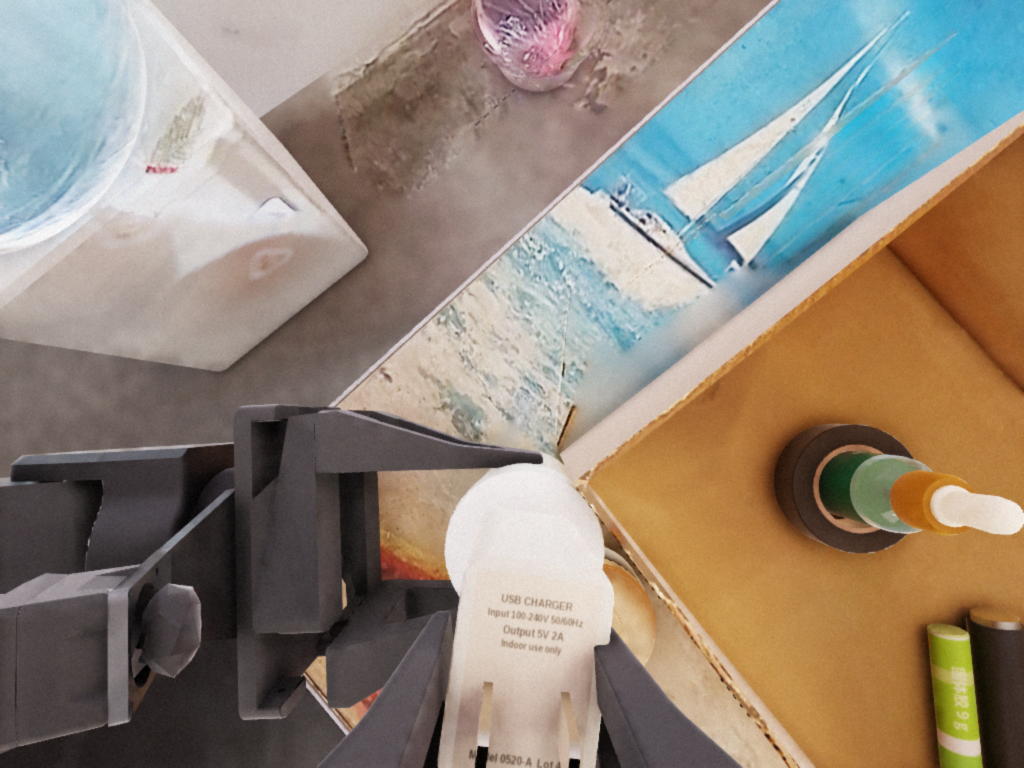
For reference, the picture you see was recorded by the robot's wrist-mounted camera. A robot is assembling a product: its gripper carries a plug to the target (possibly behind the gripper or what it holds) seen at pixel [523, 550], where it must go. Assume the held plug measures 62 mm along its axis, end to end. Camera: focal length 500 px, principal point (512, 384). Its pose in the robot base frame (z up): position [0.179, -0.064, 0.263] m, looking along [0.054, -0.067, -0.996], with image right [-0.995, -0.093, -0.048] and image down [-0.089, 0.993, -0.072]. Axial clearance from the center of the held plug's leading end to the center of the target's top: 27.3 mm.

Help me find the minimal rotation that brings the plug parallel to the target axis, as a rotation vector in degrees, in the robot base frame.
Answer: [-1, 3, 0]
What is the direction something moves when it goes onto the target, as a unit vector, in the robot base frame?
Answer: [0.00, 0.00, -1.00]
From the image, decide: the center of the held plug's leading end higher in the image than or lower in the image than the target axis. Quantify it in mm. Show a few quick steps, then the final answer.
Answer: Leading end at (520, 586), target at (523, 550)
Gap along the axis ≈ 27.3 mm
Pushed straight on, it lands at (522, 558)
Its miss has a component of 7.5 px down in the image
Scale that way ≈ 3.24 px/mm
Offset = 7.5 / 3.24 = 2.3 mm
Final answer: Lower, 2.3 mm
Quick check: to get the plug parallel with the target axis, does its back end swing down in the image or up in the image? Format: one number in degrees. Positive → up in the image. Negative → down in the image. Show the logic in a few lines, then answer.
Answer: Leading end at (520, 586)
50 mm back along its center line: (527, 688)
If it were straight, that would be at (510, 689)
The difference has a component of 1.7 px up in the image
At about 6.45 px/mm, that's 1.7 / 6.45 = 0.3 mm
Its back end leans asin(0.3 / 50) = 0° that way
Final answer: 0
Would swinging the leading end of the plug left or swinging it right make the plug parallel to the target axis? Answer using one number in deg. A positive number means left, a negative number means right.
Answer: -3
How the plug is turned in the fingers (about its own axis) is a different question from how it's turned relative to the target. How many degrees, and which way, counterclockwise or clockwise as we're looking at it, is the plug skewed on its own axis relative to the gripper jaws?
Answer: 9 degrees clockwise
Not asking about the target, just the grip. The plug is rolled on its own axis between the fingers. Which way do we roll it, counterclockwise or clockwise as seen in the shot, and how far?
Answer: Counterclockwise, 9°
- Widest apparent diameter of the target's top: 163 px
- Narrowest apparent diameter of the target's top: 157 px
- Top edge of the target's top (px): (523, 469)
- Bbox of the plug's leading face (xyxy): [460, 504, 578, 670]
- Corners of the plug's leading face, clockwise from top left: (480, 504), (578, 517), (560, 670), (460, 657)
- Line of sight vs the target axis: 14°
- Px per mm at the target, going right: 3.2
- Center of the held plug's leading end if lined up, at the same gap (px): (521, 577)
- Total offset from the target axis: 2.3 mm
